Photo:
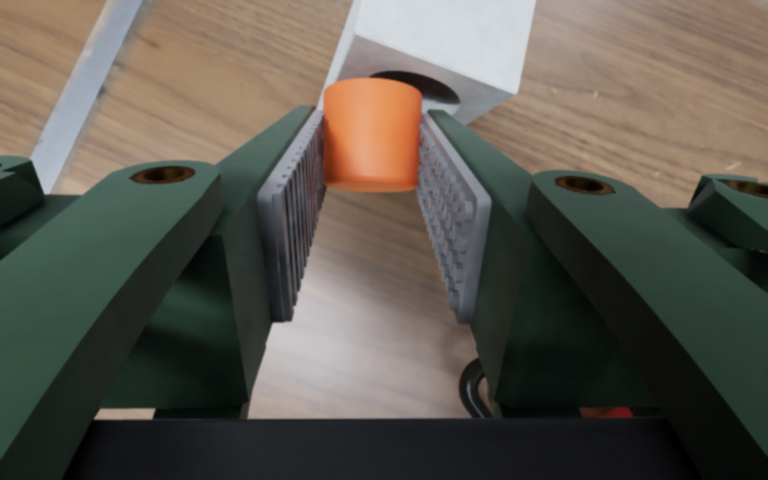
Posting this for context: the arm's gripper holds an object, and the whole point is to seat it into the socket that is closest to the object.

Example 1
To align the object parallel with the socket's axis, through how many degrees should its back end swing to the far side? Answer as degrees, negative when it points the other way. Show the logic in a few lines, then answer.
Leading end at (373, 96)
20 mm back along its center line: (371, 168)
If it were straight, that would be at (357, 165)
The difference has a component of 1.4 px to the far side
At about 0.89 px/mm, that's 1.4 / 0.89 = 1.6 mm
Its back end leans asin(1.6 / 20) = 5° that way, so its leading end points to the near side
Answer: -5
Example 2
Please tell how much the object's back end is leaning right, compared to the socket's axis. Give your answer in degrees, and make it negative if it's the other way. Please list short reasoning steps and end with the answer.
Leading end at (373, 96)
20 mm back along its center line: (371, 168)
If it were straight, that would be at (357, 165)
The difference has a component of 13.9 px right
At about 3.62 px/mm, that's 13.9 / 3.62 = 3.8 mm
Its back end leans asin(3.8 / 20) = 11° that way, so its leading end points left
Answer: +11
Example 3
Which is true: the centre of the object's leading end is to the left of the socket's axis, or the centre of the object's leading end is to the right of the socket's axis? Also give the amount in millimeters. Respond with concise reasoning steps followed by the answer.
Leading end at (373, 96), socket at (411, 97)
Gap along the axis ≈ 3.0 mm
Pushed straight in, it lands at (375, 86)
Its miss has a component of 37.4 px left
Scale that way ≈ 3.55 px/mm
Offset = 37.4 / 3.55 = 10.5 mm
Answer: 10.5 mm left
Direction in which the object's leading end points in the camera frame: [0.03, -1.00, -0.01]
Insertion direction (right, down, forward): [0.21, -0.97, 0.08]
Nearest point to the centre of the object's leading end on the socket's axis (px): (409, 107)
